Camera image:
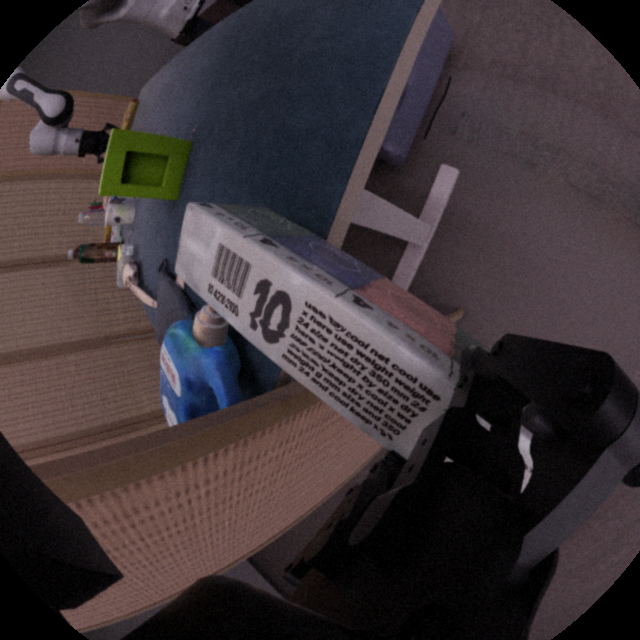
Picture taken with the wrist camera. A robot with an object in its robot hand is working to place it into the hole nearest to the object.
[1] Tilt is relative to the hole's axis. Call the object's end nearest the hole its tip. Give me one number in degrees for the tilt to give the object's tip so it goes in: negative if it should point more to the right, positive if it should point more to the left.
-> -9°
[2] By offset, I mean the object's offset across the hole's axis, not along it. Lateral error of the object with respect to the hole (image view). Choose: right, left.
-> Left
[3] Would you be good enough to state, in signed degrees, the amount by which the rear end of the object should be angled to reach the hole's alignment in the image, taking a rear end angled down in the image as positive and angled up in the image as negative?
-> -11°
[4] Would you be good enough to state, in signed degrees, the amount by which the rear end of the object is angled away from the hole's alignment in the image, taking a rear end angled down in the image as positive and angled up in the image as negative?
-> +11°
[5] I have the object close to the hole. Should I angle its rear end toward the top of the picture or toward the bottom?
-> Top
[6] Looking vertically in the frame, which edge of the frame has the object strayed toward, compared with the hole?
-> The bottom edge
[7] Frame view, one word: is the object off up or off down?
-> down
